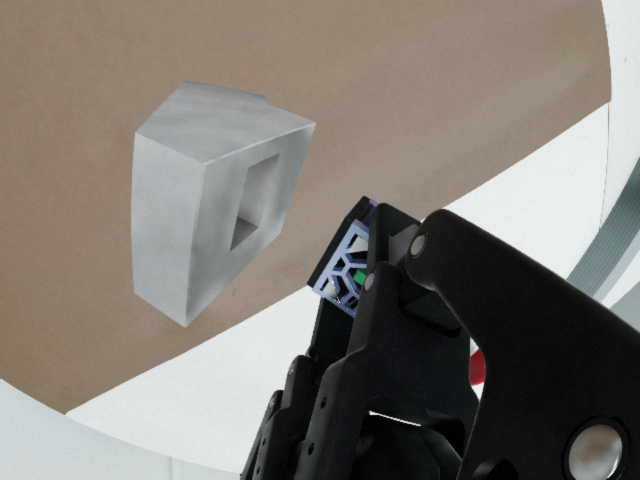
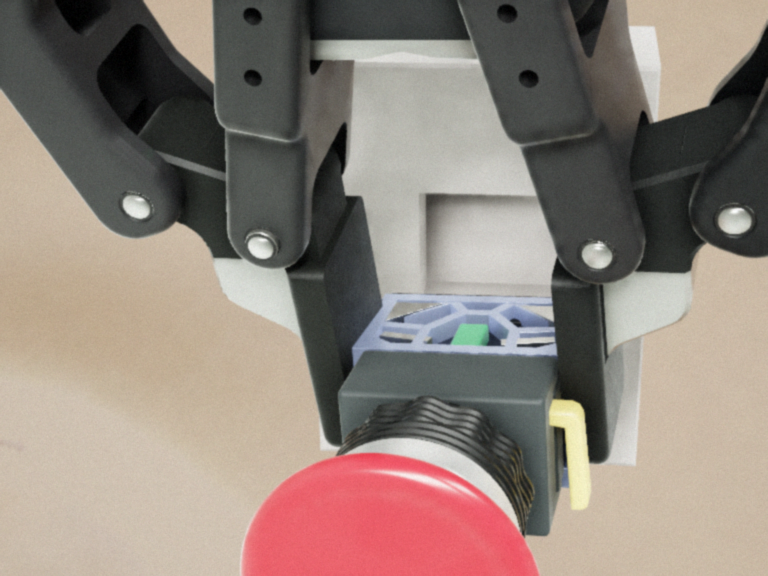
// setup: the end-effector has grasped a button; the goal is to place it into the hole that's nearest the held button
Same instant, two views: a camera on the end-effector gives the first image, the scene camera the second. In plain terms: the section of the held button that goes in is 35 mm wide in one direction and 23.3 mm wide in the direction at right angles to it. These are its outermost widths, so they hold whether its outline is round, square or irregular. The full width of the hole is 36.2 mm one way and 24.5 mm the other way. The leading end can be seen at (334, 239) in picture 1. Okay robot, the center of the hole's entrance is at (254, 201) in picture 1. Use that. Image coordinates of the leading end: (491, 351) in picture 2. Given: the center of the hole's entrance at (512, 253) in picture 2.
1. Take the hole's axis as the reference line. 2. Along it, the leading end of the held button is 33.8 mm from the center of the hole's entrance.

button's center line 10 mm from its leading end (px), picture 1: (356, 254)
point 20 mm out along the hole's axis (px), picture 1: (300, 223)
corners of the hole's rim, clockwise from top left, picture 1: (248, 167), (280, 152), (259, 227), (229, 252)
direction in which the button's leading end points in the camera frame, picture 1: [-0.83, -0.55, 0.11]
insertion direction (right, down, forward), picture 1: [-0.89, -0.44, 0.12]
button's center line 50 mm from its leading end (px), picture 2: (430, 496)
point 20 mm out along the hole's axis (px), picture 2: (506, 298)
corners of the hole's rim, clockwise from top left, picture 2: (418, 192), (608, 197), (603, 313), (420, 306)
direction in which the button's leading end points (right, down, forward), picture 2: [0.24, -0.38, 0.89]
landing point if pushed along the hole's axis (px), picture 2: (501, 269)
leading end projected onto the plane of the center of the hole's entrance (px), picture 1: (257, 202)
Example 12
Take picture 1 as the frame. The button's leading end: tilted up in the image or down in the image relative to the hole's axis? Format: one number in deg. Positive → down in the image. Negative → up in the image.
-7.3
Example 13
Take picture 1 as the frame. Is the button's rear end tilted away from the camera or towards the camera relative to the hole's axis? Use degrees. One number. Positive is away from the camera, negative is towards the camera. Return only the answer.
0.7
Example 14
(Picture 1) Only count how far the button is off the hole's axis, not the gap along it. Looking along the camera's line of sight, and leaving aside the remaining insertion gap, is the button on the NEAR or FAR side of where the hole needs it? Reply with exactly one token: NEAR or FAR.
FAR
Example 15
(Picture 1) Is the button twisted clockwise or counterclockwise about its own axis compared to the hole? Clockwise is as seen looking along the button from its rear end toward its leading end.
counterclockwise
